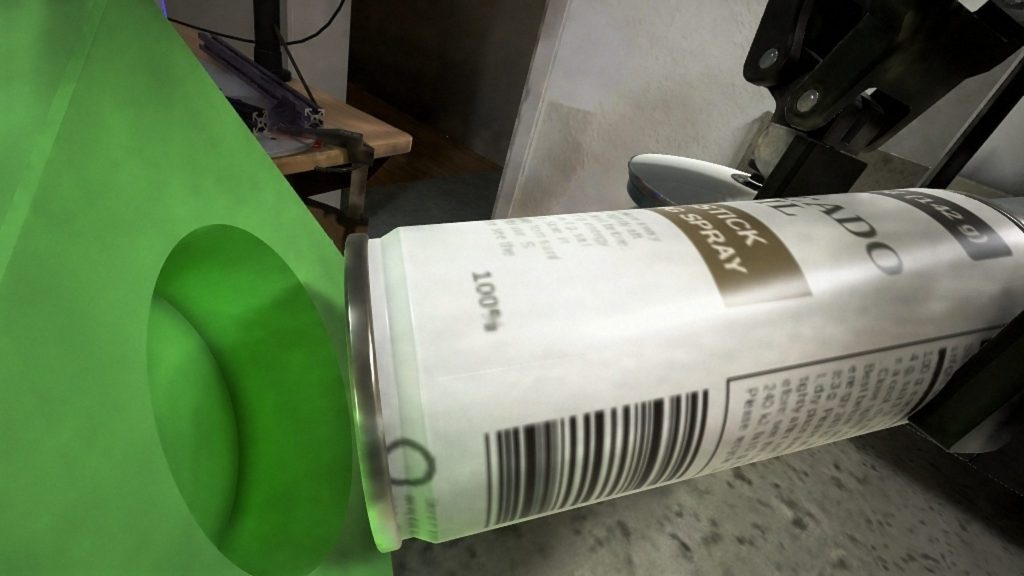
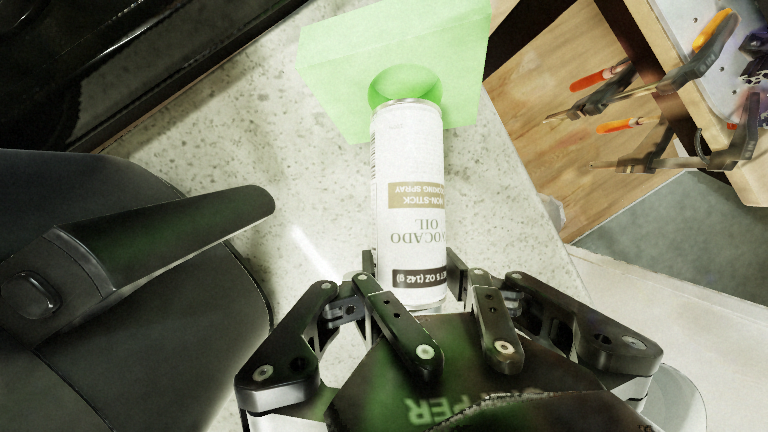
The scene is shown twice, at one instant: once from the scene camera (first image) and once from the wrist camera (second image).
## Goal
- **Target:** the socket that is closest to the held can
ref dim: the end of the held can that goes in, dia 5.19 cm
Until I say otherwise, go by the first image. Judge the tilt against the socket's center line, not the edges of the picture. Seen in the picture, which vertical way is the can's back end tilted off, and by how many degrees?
Down, 9°
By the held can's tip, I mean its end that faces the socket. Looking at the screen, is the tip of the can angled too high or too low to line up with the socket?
Too high
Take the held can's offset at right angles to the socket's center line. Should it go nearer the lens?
Yes
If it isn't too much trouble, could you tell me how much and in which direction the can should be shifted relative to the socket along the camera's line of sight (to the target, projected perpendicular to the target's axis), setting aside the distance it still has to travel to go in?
5 mm toward the camera
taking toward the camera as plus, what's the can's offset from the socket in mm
-5 mm
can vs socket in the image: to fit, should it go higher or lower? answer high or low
high
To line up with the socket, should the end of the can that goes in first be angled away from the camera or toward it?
away
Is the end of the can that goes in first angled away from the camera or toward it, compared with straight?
toward
